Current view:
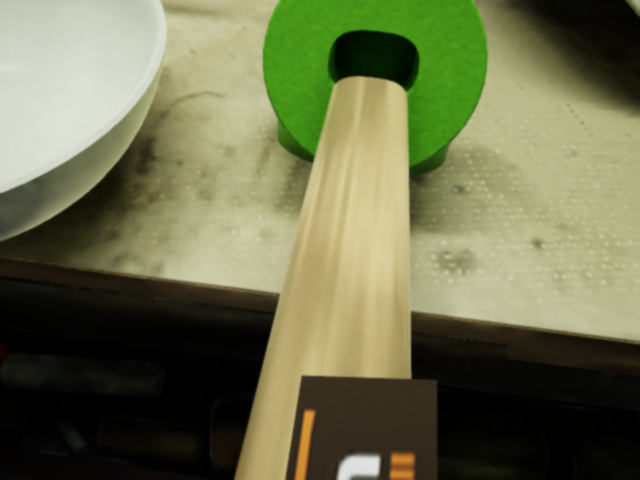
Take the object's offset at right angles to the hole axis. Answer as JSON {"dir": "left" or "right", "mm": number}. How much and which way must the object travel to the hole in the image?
{"dir": "right", "mm": 1}

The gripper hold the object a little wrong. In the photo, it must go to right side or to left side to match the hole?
Right side

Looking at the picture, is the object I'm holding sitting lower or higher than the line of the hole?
lower

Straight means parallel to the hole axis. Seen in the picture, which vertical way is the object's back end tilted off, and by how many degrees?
Down, 9°
